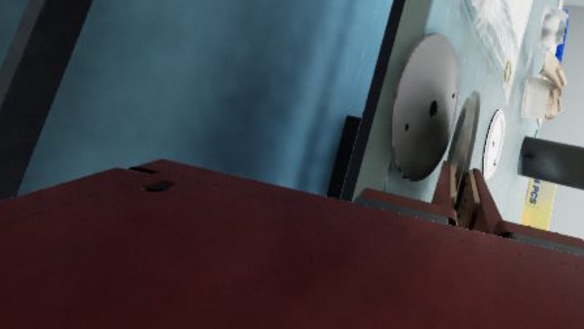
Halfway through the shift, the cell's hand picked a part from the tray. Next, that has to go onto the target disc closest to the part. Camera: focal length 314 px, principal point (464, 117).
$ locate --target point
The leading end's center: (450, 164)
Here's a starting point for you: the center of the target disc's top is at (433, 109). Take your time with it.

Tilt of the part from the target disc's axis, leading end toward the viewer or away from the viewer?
toward
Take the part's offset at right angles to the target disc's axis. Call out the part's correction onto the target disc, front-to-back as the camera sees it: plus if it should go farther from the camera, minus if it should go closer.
+3.4 mm
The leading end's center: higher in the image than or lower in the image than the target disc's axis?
lower
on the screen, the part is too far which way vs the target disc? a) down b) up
a
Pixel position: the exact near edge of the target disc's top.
(397, 94)
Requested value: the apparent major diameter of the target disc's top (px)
150 px
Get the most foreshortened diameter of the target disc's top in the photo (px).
62 px
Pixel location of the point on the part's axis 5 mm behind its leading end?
(458, 166)
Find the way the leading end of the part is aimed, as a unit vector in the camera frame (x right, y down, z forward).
[-0.96, -0.25, -0.09]
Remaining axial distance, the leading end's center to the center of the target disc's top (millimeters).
19.7 mm
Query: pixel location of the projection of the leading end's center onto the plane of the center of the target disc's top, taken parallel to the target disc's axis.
(420, 157)
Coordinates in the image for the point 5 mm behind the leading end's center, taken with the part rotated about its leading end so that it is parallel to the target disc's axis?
(457, 166)
